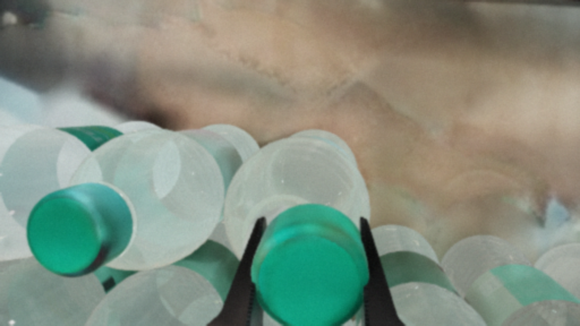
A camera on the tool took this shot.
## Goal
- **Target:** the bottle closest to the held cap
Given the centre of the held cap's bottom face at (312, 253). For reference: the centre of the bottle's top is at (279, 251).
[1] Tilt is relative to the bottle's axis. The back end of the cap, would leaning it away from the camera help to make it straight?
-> No
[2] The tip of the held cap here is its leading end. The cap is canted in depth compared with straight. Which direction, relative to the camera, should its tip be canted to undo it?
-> Away from the camera
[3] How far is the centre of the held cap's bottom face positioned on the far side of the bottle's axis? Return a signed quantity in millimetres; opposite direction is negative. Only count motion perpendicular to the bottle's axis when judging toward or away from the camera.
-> -7.1
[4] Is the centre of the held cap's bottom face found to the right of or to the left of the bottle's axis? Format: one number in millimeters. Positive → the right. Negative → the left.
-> 9.9
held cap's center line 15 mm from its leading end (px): (309, 278)
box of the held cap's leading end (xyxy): [260, 202, 366, 301]
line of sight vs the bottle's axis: 19°
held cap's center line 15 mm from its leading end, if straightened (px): (309, 271)
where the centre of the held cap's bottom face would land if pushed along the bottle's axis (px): (314, 240)
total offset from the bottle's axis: 12.2 mm
